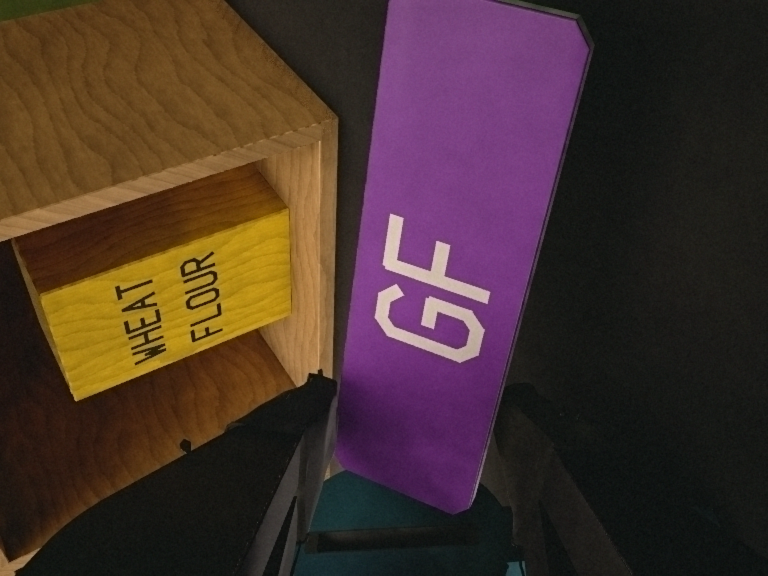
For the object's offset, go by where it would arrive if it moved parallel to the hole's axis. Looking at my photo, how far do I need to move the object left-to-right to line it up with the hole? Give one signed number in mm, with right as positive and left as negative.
-2.9 mm
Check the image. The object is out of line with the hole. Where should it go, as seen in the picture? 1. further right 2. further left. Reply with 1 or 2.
2
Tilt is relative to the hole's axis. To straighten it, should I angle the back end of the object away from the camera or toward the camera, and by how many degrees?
Away from the camera, 4 degrees
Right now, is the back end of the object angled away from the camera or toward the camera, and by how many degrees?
Toward the camera, 4 degrees
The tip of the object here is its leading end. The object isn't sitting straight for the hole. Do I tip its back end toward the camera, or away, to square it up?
Away
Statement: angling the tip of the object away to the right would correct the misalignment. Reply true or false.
true
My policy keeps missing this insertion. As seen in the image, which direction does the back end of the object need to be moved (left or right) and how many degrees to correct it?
Left, 13 degrees
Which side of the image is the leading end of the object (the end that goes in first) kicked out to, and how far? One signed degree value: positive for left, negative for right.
13°
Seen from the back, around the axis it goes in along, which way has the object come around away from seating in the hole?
Clockwise
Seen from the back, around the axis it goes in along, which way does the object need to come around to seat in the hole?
Counterclockwise
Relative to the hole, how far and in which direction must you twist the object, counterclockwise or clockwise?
Twist it 22° counterclockwise.
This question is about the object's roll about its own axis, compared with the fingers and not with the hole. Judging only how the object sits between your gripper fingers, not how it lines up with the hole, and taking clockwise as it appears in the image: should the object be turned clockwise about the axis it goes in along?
No
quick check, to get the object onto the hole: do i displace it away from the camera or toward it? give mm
toward the camera, 0.8 mm
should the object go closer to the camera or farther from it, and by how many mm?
closer to the camera, 0.8 mm
